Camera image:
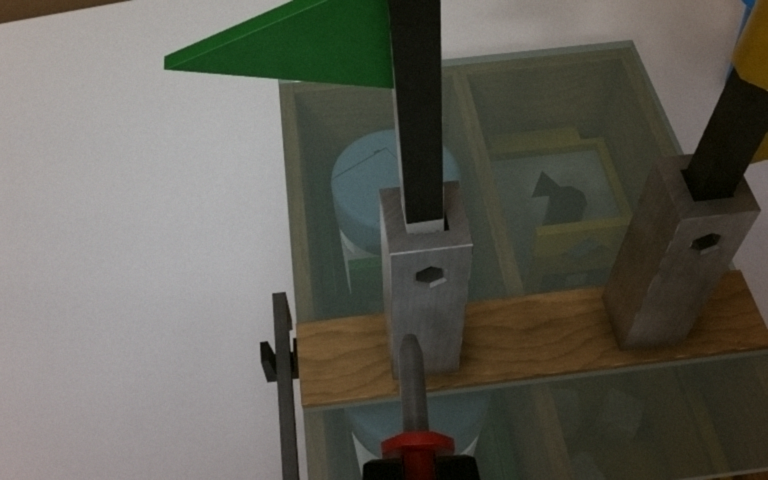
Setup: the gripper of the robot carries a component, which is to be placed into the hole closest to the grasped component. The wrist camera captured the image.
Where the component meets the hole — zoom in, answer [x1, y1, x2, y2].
[310, 250, 540, 480]
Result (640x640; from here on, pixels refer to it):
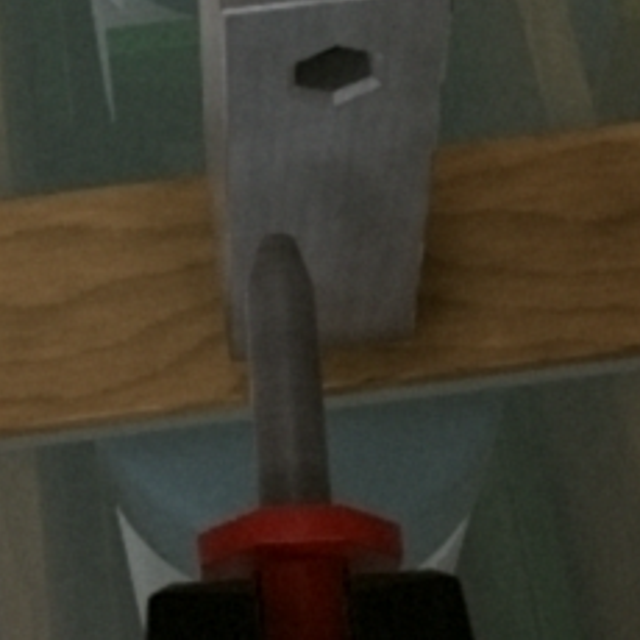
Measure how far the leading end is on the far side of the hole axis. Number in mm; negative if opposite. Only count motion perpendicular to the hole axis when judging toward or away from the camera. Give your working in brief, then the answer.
Leading end at (276, 239), hole at (335, 75)
Gap along the axis ≈ 12.9 mm
Pushed straight in, it lands at (255, 113)
Its miss has a component of 24.2 px away from the camera
Scale that way ≈ 5.87 px/mm
Offset = 24.2 / 5.87 = 4.1 mm
Answer: 4.1
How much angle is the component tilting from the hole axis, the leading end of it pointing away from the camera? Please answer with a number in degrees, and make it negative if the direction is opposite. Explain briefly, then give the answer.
If it were straight, the component would be seen about 62° from end-on
It's seen about 63° from end-on
Its tail end leans 63 - 62 = 1° away from the camera, so its leading end points toward the camera
Answer: -1
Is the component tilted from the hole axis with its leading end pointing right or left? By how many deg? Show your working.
Leading end at (276, 239)
30 mm back along its center line: (300, 577)
If it were straight, that would be at (331, 573)
The difference has a component of 31.1 px left
At about 12.64 px/mm, that's 31.1 / 12.64 = 2.5 mm
Its tail end leans asin(2.5 / 30) = 5° that way, so its leading end points right
Answer: Right, 5 deg
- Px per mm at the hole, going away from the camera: 6.0
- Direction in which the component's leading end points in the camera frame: [-0.05, -0.83, 0.56]
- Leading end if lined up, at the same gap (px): (359, 202)
